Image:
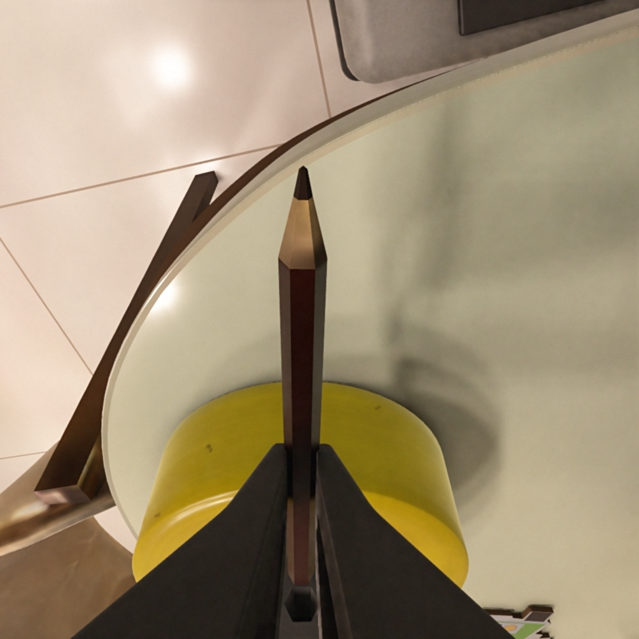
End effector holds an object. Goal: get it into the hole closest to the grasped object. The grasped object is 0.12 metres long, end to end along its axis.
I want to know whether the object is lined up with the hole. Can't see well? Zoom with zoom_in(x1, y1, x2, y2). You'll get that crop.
zoom_in(210, 449, 400, 639)
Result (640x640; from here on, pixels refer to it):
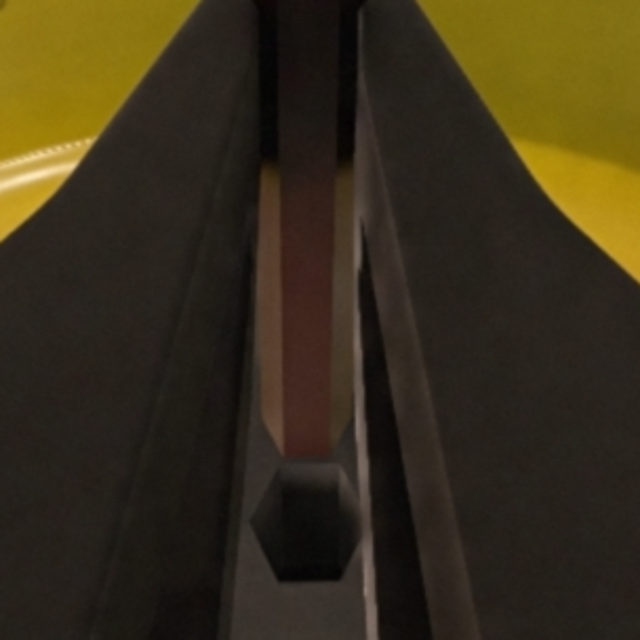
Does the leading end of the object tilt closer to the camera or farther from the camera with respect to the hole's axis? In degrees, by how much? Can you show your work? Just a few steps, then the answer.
Leading end at x=306, y=417
50 mm back along its center line: x=308, y=68
If it were straight, that would be at x=299, y=57
The difference has a component of 11.0 px closer to the camera
At about 12.78 px/mm, that's 11.0 / 12.78 = 0.9 mm
Its tail end leans asin(0.9 / 50) = 1° that way, so its leading end points farther from the camera
=> 1° farther
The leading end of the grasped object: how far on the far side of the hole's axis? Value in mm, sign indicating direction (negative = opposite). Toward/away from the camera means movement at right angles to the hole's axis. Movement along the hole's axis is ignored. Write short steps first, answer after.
Leading end at x=306, y=417, hole at x=309, y=521
Gap along the axis ≈ 31.9 mm
Pushed straight in, it lands at x=310, y=576
Its miss has a component of 54.8 px closer to the camera
Scale that way ≈ 11.04 px/mm
Offset = 54.8 / 11.04 = 5.0 mm
=> -5.0
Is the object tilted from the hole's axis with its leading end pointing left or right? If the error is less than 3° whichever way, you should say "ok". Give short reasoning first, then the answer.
Leading end at x=306, y=417
50 mm back along its center line: x=308, y=68
If it were straight, that would be at x=299, y=57
The difference has a component of 9.1 px right
At about 15.09 px/mm, that's 9.1 / 15.09 = 0.6 mm
Its tail end leans asin(0.6 / 50) = 1° that way, so its leading end points left
=> ok
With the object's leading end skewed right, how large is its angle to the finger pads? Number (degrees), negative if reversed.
0
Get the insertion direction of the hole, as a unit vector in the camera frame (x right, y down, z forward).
[-0.01, 0.79, 0.61]
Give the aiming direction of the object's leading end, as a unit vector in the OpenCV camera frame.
[-0.03, 0.78, 0.62]
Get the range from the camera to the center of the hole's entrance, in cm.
19.0 cm
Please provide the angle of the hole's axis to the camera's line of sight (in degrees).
22
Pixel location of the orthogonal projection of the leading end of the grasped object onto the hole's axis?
x=306, y=359
